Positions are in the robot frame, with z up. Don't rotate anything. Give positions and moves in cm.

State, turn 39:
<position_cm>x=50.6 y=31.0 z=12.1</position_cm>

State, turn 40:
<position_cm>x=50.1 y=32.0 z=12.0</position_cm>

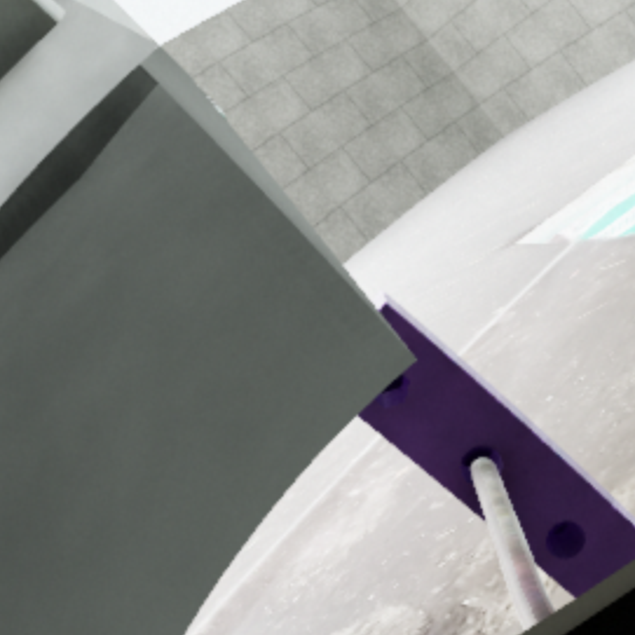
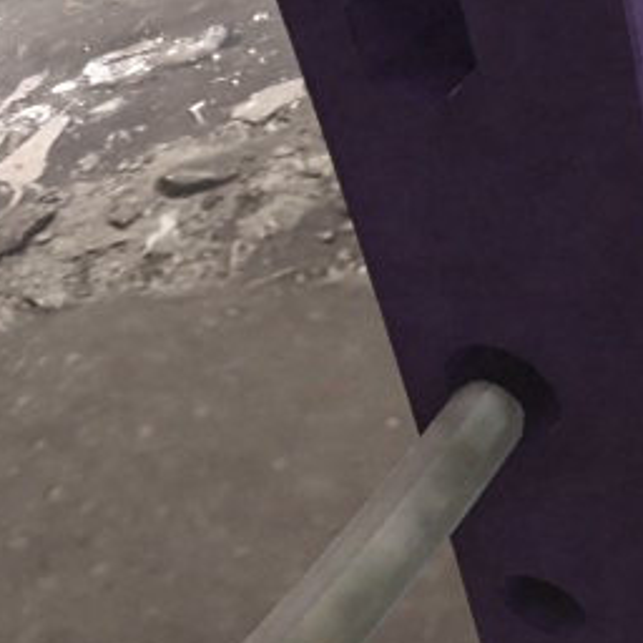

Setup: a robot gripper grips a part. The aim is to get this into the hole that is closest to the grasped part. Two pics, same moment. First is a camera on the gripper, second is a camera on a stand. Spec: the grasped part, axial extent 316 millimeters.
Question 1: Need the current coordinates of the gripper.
x=50.1 y=32.0 z=12.0
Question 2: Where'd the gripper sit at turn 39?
x=50.6 y=31.0 z=12.1
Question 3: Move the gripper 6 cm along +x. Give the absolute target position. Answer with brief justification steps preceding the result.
Now at x=50.1 y=32.0 z=12.0
Move by x=6.0 y=0.0 z=0.0
x: 50.1 + 6.0 = 56.1
y: 32.0 + 0.0 = 32.0
z: 12.0 + 0.0 = 12.0
Answer: x=56.1 y=32.0 z=12.0
